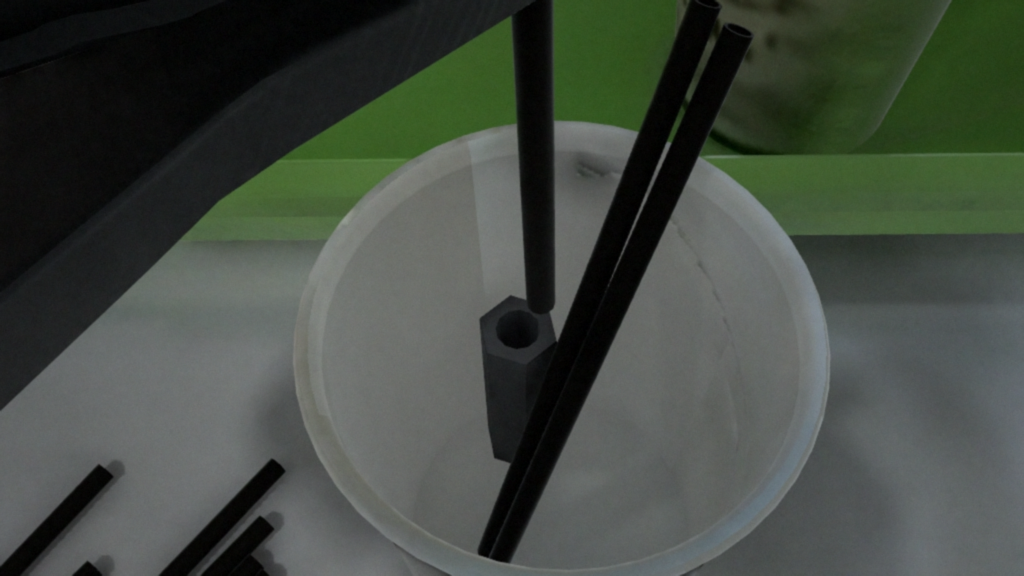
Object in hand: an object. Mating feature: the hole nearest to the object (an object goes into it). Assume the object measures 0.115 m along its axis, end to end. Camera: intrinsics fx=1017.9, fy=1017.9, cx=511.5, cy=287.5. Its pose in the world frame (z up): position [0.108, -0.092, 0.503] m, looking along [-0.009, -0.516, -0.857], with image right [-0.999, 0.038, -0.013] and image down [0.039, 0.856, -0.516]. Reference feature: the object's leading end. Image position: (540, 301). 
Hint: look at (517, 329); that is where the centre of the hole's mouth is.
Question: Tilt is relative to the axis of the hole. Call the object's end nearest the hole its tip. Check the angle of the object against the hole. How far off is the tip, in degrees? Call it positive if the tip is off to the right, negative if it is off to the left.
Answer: +2°
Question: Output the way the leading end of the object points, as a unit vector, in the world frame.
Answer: [-0.03, -0.01, -1.00]
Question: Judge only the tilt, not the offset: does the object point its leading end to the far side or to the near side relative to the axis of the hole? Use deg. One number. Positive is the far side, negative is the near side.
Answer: +1
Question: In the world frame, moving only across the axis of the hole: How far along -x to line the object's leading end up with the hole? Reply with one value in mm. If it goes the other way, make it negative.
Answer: -3.3
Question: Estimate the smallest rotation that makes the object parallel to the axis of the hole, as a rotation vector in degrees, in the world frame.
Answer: [1, -2, 0]
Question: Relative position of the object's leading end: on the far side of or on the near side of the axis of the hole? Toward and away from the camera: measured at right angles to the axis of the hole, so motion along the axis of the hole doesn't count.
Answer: near side
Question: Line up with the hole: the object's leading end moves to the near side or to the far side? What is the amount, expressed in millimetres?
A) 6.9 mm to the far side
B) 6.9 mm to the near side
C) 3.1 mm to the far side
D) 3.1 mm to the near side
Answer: A
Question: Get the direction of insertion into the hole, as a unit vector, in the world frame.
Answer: [0.00, 0.00, -1.00]
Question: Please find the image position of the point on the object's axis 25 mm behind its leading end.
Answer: (537, 204)
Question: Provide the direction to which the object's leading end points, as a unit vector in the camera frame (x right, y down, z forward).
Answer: [0.04, 0.51, 0.86]
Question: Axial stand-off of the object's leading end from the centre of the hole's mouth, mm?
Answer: 21.1 mm
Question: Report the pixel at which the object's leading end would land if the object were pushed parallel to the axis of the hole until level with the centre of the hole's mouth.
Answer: (539, 365)
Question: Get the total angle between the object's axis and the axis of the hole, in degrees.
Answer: 2
